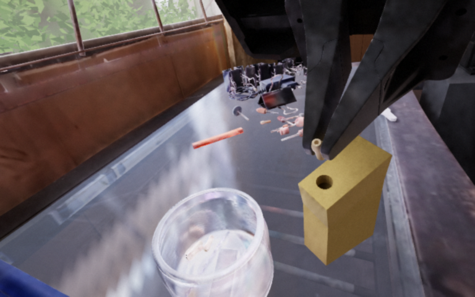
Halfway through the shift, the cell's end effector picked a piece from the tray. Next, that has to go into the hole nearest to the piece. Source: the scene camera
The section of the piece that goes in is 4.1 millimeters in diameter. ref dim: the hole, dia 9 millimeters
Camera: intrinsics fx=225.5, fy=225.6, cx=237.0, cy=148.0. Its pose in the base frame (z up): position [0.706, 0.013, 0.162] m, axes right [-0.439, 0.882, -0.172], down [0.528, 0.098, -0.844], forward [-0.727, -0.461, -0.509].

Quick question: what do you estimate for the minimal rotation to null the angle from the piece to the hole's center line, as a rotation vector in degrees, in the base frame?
[-3, -11, 1]

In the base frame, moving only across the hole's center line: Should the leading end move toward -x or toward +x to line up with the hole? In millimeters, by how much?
-x, 0.5 mm

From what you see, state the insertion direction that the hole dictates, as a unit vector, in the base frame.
[-0.37, 0.00, -0.93]

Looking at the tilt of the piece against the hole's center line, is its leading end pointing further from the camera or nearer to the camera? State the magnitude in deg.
further, 10°

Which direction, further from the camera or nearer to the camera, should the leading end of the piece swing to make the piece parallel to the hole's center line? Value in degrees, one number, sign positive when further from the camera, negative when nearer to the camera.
-10

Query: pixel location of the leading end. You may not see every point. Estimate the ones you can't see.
[321, 156]

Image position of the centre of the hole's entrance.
[324, 181]

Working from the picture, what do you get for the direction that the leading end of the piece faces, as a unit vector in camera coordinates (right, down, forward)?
[0.43, 0.43, 0.79]

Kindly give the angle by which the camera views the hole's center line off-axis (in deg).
28°

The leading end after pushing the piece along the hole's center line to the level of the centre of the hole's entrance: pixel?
[323, 182]
